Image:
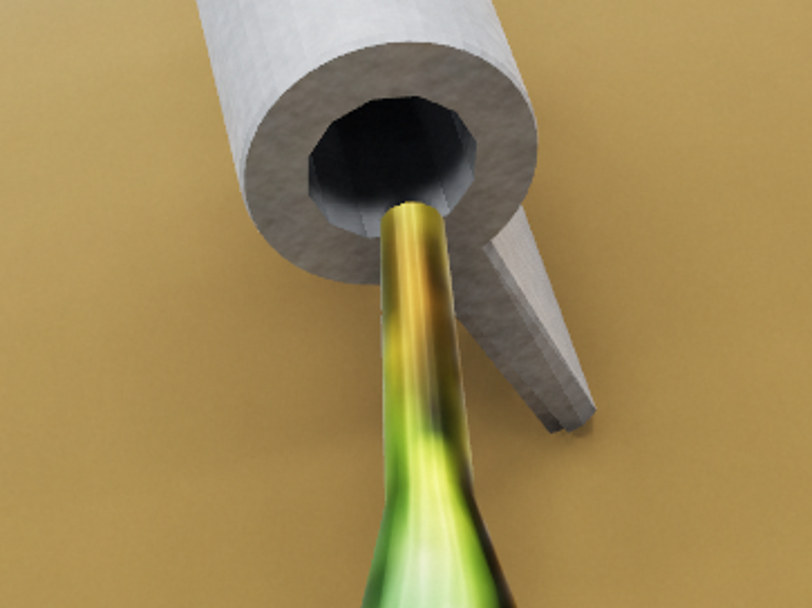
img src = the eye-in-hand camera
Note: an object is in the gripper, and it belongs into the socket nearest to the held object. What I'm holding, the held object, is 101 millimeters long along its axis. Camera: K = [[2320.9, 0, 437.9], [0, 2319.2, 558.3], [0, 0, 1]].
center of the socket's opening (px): (392, 168)
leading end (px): (411, 224)
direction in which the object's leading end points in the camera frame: [-0.06, -0.83, 0.56]
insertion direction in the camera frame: [-0.20, -0.72, 0.67]
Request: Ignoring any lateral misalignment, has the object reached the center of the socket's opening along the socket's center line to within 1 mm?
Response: no
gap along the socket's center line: 6.6 mm
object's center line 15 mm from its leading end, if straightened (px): (476, 431)
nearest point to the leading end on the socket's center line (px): (417, 249)
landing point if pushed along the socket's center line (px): (387, 144)
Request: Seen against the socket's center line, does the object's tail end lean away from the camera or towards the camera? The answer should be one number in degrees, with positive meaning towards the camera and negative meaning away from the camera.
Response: -7
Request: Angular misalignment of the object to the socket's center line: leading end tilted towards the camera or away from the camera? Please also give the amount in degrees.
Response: 7° towards
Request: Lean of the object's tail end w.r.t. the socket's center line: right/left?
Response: left
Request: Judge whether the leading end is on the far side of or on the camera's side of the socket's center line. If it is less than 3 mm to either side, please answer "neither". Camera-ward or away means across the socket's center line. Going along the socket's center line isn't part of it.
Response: neither
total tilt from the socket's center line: 12°
